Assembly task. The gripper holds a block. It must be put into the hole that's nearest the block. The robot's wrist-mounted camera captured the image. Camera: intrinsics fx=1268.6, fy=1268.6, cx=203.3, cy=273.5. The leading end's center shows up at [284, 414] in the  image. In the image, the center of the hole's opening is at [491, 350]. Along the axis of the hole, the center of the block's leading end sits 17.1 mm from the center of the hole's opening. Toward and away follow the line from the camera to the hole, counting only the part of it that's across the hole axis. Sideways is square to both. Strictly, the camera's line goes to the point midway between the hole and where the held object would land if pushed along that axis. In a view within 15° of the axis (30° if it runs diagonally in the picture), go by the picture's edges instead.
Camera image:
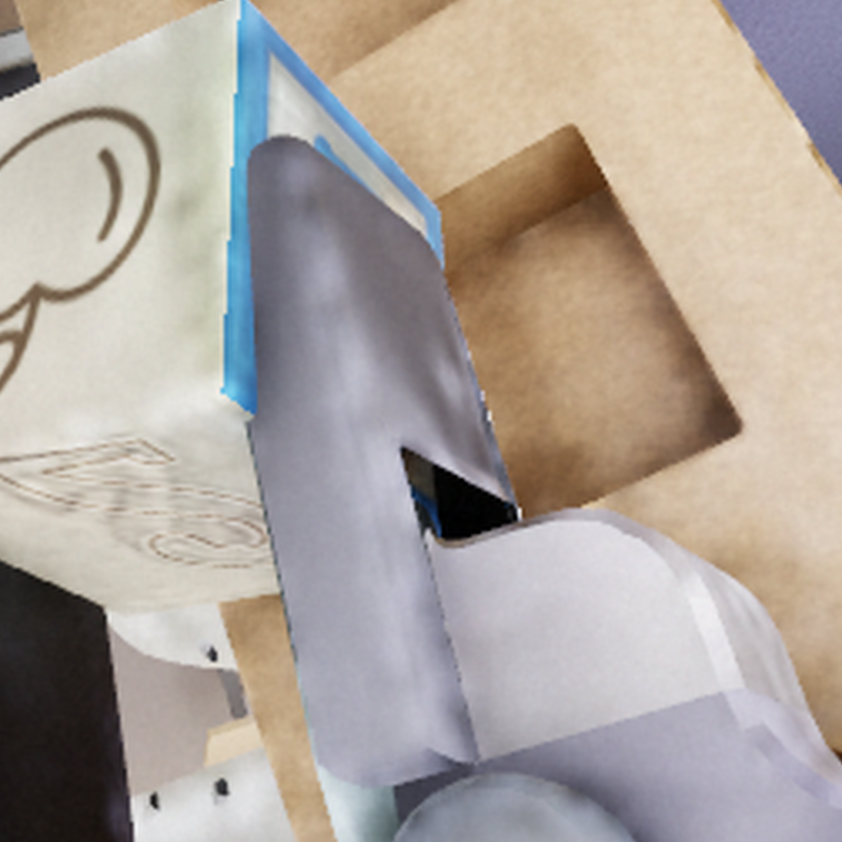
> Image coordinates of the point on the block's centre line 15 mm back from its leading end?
[175, 335]

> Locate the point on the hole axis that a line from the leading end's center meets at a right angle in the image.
[424, 307]

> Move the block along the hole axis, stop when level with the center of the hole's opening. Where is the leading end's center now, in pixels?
[367, 443]

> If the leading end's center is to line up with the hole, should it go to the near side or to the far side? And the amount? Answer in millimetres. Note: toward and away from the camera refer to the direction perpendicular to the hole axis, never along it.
7 mm to the near side

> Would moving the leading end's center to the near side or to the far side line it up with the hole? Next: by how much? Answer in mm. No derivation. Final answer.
7 mm to the near side

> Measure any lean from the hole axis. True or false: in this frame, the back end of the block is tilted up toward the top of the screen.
True

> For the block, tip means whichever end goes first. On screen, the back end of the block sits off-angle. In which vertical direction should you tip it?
Down

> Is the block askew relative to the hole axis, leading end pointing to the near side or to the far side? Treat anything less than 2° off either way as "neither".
Near side

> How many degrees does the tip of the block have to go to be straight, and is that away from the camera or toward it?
12.8°, away from the camera

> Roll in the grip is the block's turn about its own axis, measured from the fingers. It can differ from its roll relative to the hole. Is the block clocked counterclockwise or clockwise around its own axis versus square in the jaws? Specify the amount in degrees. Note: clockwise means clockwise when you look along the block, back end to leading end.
9.8° clockwise

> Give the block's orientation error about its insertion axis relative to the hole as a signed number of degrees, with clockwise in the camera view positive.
15.3°

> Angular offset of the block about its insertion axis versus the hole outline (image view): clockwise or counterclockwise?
clockwise

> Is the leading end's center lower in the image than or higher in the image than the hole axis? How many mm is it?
12 mm lower

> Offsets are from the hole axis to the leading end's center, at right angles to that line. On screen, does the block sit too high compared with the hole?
No
